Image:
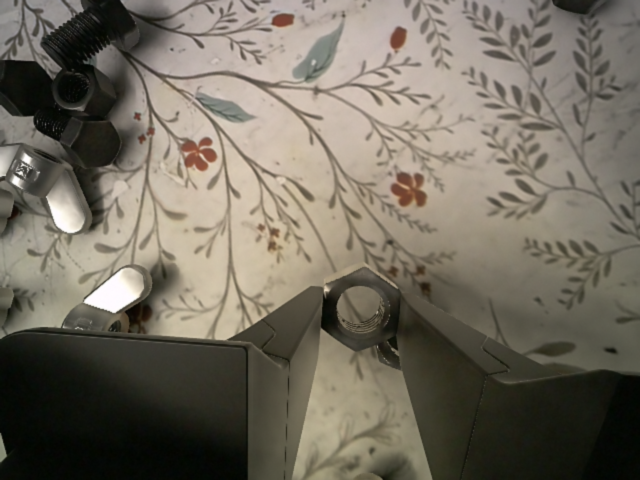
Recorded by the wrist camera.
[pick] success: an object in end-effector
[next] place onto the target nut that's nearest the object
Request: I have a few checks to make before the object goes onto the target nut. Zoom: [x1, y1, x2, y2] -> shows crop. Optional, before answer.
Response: [220, 140, 490, 410]
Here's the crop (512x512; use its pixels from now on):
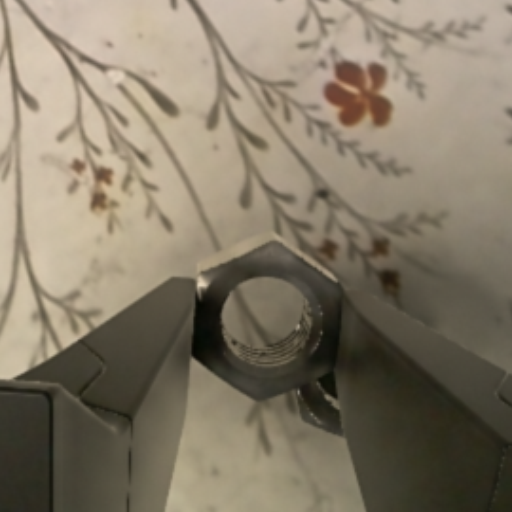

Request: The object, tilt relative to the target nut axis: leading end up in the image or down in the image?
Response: up

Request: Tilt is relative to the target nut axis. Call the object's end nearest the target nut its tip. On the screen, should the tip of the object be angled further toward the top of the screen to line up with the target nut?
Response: No

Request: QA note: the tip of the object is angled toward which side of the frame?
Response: Left

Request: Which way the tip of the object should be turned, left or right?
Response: It should be turned to the right.

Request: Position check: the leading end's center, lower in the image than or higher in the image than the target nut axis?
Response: higher

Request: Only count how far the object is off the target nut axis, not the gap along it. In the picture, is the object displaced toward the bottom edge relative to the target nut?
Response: No
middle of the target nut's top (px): (356, 375)
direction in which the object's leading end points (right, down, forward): [0.02, -0.10, 0.99]
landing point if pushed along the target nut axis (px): (262, 299)
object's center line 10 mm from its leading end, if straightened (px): (259, 307)
